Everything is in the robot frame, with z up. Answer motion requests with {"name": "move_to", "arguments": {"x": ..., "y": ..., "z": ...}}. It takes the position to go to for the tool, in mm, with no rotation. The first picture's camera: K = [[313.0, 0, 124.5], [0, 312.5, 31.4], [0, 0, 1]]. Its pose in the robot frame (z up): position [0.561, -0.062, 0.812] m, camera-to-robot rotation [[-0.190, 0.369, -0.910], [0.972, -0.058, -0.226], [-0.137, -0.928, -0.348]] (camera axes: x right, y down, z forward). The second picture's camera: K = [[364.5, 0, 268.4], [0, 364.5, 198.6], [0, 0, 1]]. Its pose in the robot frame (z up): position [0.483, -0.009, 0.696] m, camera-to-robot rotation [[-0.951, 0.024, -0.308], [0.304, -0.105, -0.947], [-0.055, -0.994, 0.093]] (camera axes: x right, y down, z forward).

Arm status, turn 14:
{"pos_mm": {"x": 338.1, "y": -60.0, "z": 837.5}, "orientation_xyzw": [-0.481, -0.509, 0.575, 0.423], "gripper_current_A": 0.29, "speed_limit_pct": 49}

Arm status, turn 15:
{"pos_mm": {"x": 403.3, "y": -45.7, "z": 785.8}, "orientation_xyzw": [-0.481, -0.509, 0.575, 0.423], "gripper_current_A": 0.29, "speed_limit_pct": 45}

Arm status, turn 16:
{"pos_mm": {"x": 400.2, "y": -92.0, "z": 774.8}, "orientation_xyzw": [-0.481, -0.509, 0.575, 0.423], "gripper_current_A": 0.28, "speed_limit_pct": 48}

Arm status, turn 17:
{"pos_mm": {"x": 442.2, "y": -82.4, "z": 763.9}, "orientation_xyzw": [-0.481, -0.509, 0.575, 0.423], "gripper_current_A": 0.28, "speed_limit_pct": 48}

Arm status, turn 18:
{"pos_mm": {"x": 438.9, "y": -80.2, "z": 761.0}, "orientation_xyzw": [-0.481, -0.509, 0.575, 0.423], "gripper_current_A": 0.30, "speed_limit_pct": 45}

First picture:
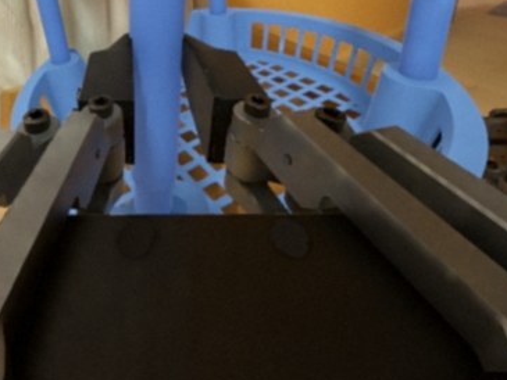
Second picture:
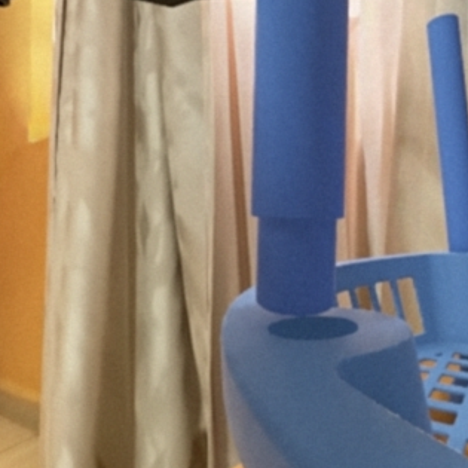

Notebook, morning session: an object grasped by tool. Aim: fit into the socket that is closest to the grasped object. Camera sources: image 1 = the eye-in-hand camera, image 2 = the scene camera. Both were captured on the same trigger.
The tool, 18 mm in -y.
{"name": "move_to", "arguments": {"x": 438.9, "y": -98.2, "z": 761.0}}
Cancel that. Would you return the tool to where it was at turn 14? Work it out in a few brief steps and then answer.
Now at {"x": 438.9, "y": -80.2, "z": 761.0}
Move by {"x": -100.8, "y": 20.2, "z": 76.5}
x: 438.9 - 100.8 = 338.1
y: -80.2 + 20.2 = -60.0
z: 761.0 + 76.5 = 837.5
Final answer: {"name": "move_to", "arguments": {"x": 338.1, "y": -60.0, "z": 837.5}}
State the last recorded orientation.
[-0.481, -0.509, 0.575, 0.423]
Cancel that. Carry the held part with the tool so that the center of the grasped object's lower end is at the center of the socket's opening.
{"name": "move_to", "arguments": {"x": 438.1, "y": -73.0, "z": 757.6}}
